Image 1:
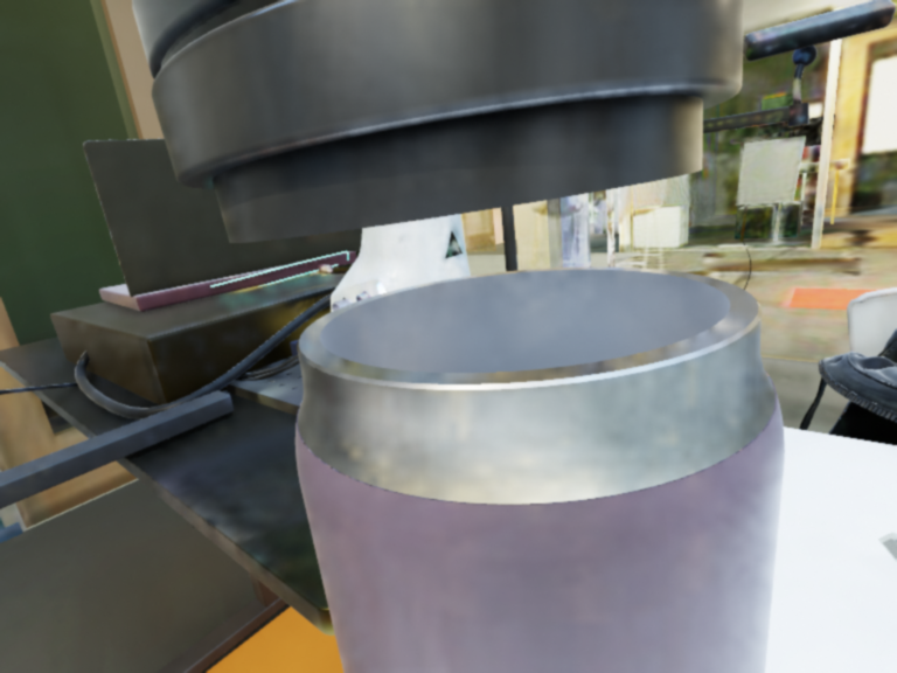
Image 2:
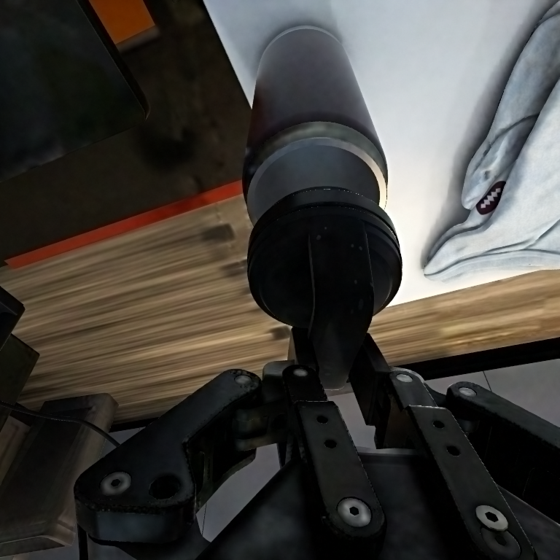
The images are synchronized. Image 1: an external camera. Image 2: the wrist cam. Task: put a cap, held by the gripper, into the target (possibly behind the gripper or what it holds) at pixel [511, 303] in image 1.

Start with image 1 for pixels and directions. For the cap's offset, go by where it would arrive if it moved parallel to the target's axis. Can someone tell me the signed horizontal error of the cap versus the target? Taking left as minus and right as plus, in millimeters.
-7.5 mm
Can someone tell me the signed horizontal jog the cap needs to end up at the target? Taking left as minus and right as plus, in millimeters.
+7.5 mm
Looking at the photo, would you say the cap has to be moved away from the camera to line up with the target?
Yes
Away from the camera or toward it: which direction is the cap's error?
Toward the camera.
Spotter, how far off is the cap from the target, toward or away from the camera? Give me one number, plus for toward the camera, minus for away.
+7.4 mm
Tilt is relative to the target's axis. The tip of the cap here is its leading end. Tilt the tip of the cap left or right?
Left
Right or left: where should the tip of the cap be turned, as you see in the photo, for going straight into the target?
left
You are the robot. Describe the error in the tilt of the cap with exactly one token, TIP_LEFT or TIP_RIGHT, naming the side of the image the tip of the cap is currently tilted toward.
TIP_RIGHT
